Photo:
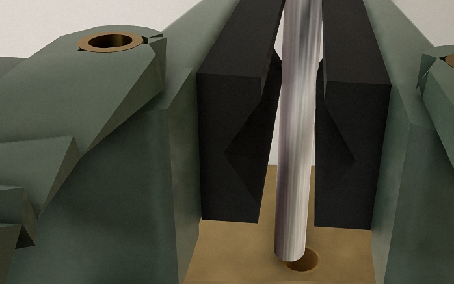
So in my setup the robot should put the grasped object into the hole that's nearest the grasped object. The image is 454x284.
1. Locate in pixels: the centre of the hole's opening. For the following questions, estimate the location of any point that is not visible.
[300, 258]
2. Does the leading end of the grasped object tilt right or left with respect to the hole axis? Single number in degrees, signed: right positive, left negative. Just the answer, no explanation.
0
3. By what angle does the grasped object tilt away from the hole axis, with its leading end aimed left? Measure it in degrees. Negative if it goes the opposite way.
0
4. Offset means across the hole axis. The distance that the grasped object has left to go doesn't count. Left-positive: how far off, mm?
3.1 mm
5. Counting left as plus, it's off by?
3.1 mm
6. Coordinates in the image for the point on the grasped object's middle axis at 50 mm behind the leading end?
[299, 79]
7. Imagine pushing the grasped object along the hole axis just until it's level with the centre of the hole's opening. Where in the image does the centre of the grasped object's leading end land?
[289, 253]
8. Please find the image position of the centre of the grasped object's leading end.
[289, 250]
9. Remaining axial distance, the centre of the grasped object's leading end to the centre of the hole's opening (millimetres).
0.9 mm
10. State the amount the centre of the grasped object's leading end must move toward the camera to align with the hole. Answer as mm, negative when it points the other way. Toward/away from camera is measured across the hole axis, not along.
1.7
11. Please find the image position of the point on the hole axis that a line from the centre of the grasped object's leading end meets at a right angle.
[300, 256]
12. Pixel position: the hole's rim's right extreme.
[318, 259]
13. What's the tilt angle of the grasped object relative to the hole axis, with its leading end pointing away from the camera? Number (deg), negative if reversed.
5
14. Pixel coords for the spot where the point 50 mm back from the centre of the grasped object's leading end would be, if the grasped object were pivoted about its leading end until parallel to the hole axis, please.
[298, 72]
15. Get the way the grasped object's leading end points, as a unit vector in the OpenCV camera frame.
[-0.05, 0.91, 0.40]
